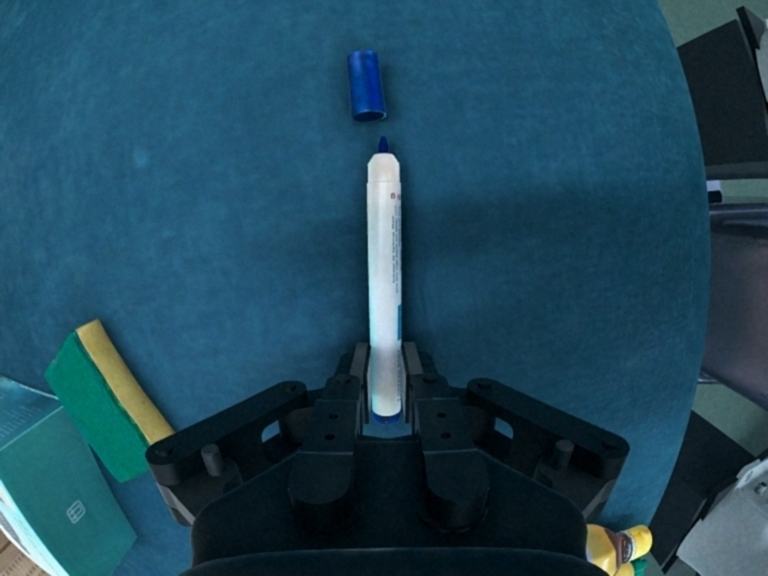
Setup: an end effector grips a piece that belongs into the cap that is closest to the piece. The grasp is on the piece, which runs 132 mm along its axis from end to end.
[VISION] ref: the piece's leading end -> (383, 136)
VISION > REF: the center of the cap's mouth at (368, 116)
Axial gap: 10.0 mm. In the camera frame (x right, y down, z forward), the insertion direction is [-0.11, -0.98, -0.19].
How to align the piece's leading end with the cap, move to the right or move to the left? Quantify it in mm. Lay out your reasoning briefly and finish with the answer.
Leading end at (383, 136), cap at (368, 116)
Gap along the axis ≈ 10.0 mm
Pushed straight in, it lands at (380, 115)
Its miss has a component of 12.1 px to the right
Scale that way ≈ 2.35 px/mm
Offset = 12.1 / 2.35 = 5.1 mm
Answer: left, 5.1 mm

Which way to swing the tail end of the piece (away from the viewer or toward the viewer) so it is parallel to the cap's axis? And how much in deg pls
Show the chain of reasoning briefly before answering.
If it were straight, the piece would be seen about 76° from end-on
It's seen about 77° from end-on
Its tail end leans 77 - 76 = 1° away from the viewer, so its leading end points toward the viewer
Answer: toward, 1°

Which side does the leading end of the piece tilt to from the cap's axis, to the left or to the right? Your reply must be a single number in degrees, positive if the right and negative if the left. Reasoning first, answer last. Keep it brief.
Leading end at (383, 136)
50 mm back along its center line: (384, 253)
If it were straight, that would be at (395, 252)
The difference has a component of 11.1 px to the left
At about 2.36 px/mm, that's 11.1 / 2.36 = 4.7 mm
Its tail end leans asin(4.7 / 50) = 5° that way, so its leading end points to the right
Answer: 5
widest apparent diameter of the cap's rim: 32 px
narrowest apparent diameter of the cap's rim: 10 px
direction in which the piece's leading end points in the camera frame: [-0.01, -0.98, -0.21]
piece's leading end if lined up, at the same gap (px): (371, 138)
